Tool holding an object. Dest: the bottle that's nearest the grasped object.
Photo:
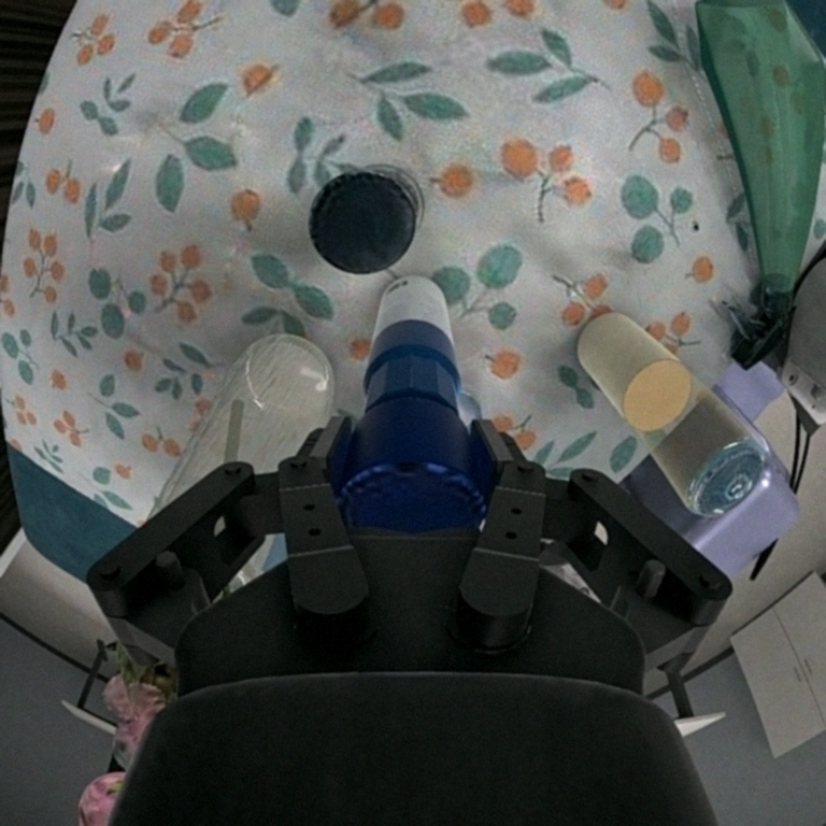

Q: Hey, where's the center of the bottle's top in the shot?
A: (411, 432)
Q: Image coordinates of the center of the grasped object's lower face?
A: (410, 446)
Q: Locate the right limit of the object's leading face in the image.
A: (470, 447)
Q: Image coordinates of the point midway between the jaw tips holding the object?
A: (411, 445)
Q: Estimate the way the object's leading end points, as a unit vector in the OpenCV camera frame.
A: [0.00, -0.60, 0.80]
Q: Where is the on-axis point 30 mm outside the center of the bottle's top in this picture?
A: (410, 482)
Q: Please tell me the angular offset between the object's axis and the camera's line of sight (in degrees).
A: 41 deg
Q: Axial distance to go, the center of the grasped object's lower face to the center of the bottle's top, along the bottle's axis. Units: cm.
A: 0.92 cm
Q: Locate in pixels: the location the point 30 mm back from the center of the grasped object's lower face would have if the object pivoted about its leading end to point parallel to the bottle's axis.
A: (409, 502)
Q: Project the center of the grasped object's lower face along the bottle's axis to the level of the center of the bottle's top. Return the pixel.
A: (411, 432)
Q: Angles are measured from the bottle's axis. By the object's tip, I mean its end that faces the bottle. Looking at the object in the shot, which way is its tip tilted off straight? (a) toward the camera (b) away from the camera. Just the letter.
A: a
